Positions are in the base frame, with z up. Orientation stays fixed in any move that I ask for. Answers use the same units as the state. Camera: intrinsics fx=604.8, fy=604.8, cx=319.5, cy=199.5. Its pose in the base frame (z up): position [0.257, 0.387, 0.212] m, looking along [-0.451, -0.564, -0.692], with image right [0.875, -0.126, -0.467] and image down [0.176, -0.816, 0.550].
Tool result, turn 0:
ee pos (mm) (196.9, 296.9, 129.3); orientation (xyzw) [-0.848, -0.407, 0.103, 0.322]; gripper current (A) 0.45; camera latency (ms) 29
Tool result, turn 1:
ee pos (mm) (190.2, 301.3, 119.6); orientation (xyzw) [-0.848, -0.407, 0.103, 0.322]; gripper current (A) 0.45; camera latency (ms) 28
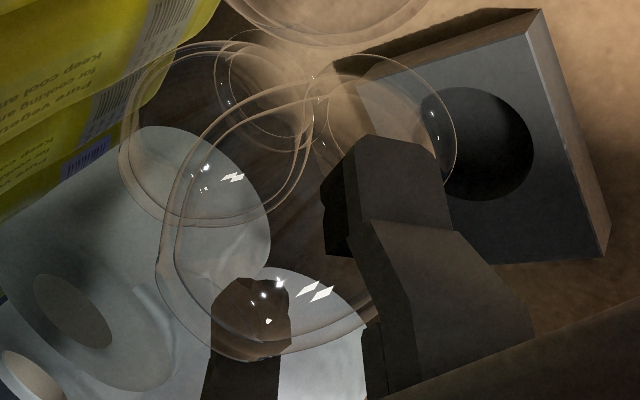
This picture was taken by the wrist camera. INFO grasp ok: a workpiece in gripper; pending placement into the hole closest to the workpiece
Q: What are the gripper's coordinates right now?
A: (190.2, 301.3, 119.6)

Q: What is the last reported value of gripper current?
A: 0.45 A

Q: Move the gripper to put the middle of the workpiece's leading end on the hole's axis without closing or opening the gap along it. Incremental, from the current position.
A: (8.7, -34.6, 0.0)

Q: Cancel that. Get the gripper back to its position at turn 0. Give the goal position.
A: (196.9, 296.9, 129.3)
